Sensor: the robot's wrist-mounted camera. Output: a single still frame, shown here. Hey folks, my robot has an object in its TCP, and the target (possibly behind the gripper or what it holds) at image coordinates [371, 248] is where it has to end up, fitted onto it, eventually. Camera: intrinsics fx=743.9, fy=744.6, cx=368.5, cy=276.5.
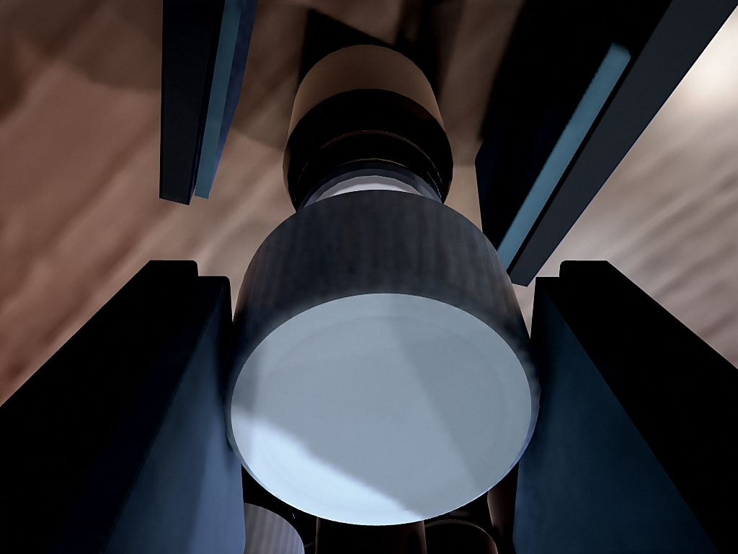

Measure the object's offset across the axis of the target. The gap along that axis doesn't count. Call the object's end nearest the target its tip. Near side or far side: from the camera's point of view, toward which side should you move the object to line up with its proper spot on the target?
Far side
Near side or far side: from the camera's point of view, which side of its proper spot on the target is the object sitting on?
Near side
